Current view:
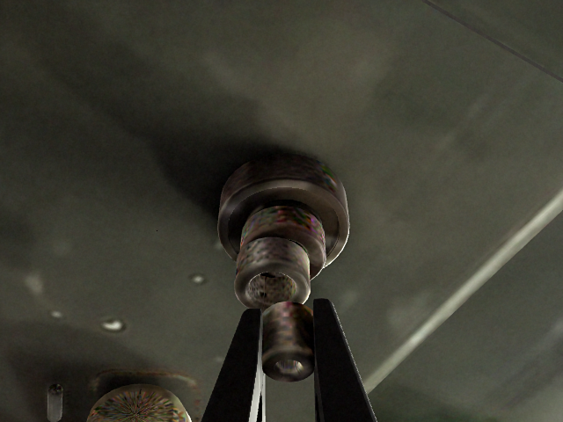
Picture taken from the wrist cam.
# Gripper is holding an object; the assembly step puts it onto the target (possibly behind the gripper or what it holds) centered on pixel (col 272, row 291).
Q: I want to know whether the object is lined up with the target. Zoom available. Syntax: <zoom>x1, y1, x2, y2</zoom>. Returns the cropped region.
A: <zoom>170, 200, 370, 400</zoom>
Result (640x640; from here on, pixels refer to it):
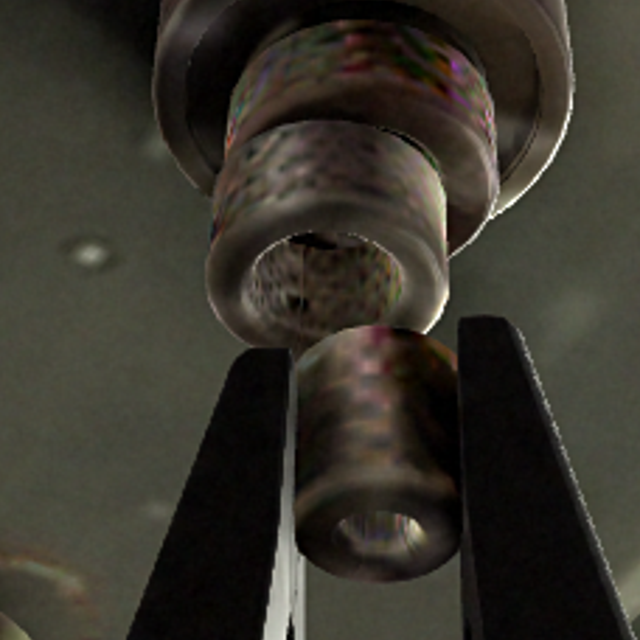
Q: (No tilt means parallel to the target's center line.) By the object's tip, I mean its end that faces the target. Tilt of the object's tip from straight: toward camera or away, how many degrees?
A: Toward, 5°
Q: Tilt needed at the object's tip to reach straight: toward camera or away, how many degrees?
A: Away, 5°
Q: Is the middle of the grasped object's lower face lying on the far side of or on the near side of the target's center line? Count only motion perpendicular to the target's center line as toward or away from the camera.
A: far side
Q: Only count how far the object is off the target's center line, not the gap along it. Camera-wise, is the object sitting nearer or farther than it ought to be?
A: farther
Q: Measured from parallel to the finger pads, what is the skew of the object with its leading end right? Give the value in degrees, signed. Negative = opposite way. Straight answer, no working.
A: 0
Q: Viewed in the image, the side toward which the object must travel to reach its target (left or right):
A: Left
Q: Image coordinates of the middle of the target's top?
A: (327, 293)
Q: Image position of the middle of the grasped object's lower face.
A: (379, 372)
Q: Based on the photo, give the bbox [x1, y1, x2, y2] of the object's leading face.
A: [291, 317, 466, 424]
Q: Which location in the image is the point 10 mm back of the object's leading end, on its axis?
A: (380, 506)
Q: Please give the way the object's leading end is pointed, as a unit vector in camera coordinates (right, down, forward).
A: [0.00, -0.69, 0.72]
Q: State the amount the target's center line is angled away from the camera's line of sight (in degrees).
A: 46°
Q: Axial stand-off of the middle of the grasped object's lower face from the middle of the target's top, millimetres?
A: 4.7 mm
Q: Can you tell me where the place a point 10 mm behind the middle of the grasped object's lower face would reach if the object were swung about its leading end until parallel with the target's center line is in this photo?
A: (380, 498)
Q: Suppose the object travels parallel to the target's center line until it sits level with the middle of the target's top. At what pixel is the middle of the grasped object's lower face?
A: (378, 318)
